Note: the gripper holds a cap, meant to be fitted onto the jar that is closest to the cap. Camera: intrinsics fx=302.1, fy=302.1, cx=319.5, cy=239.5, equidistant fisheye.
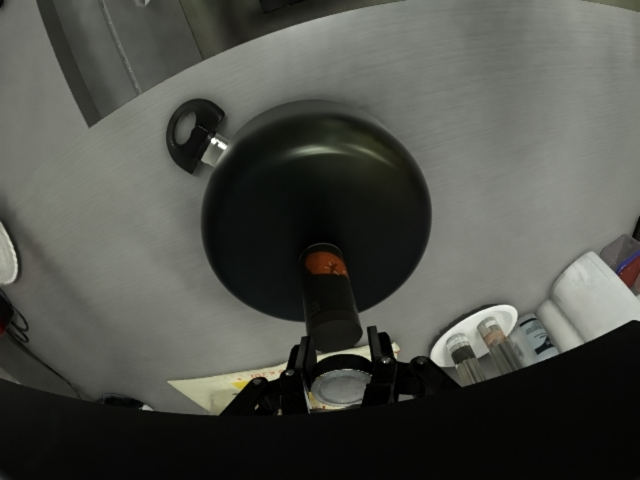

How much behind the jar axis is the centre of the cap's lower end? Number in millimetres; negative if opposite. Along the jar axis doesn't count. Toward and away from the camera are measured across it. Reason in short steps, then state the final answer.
Leading end at (343, 374), jar at (335, 337)
Gap along the axis ≈ 34.2 mm
Pushed straight on, it lands at (335, 331)
Its miss has a component of 5.7 px toward the viewer
Scale that way ≈ 0.8 px/mm
Offset = 5.7 / 0.8 = 7.1 mm
Answer: -7.1

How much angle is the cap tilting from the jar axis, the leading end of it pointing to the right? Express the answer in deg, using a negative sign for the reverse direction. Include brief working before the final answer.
Leading end at (343, 374)
10 mm back along its center line: (344, 386)
If it were straight, that would be at (346, 387)
The difference has a component of 1.7 px to the left
At about 1.65 px/mm, that's 1.7 / 1.65 = 1.0 mm
Its tail end leans asin(1.0 / 10) = 6° that way, so its leading end points to the right
Answer: 6

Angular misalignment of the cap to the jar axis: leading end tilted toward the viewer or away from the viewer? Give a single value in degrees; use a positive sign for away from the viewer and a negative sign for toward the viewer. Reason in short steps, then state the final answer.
If it were straight, the cap would be seen about 63° from end-on
It's seen about 53° from end-on
Its tail end leans 63 - 53 = 10° toward the viewer, so its leading end points away from the viewer
Answer: 10
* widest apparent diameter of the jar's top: 56 px
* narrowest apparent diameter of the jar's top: 31 px
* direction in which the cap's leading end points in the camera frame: [0.01, -0.46, 0.89]
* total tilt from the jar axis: 11 deg
